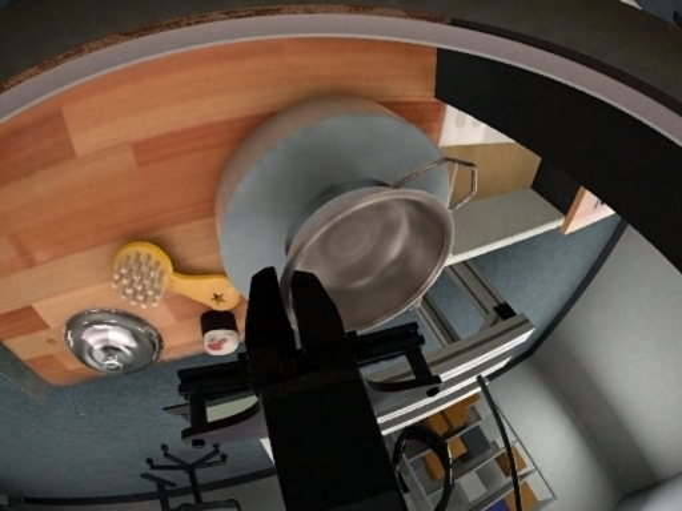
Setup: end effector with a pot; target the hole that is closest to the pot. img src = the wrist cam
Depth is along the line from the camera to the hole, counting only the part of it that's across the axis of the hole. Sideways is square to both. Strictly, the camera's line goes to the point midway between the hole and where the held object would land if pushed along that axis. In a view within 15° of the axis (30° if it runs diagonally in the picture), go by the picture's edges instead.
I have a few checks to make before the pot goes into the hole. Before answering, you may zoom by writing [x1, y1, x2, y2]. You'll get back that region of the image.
[170, 40, 460, 330]
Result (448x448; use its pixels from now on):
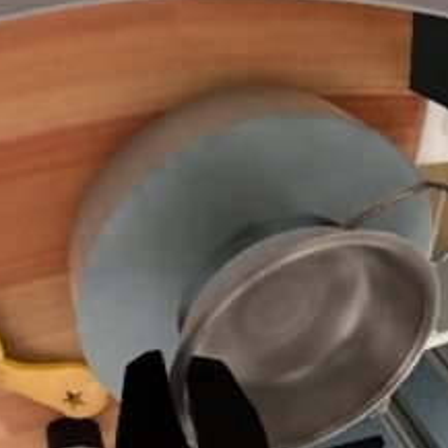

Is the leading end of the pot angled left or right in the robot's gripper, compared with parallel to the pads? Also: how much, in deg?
Left, 7 degrees

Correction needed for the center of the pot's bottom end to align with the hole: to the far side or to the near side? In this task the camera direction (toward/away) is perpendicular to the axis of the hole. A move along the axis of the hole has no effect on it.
Far side
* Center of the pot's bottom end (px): (277, 307)
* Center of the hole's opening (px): (275, 302)
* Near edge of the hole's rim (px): (230, 234)
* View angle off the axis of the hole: 46 degrees
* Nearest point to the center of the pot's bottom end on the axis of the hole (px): (290, 325)
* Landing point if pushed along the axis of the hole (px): (262, 284)
